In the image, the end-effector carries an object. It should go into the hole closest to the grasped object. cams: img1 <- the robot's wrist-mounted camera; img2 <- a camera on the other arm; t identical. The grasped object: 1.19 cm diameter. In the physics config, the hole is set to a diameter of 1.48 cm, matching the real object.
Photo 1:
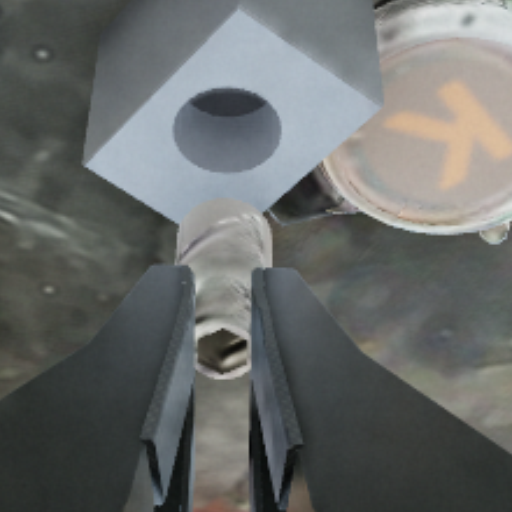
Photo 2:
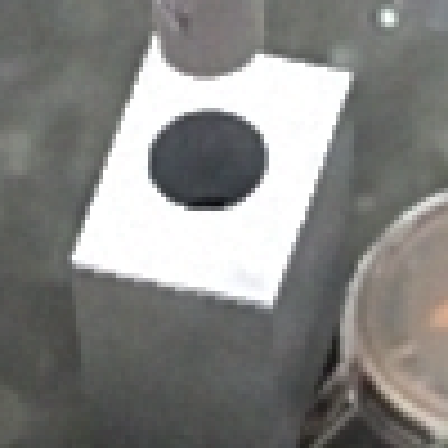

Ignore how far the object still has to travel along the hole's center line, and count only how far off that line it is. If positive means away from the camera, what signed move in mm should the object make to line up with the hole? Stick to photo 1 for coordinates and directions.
-3.0 mm

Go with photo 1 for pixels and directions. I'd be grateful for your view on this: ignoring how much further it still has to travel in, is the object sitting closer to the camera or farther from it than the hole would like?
farther

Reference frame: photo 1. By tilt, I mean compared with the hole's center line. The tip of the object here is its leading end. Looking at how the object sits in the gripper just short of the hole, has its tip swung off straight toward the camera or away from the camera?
Its tip has swung 10° away from the camera.
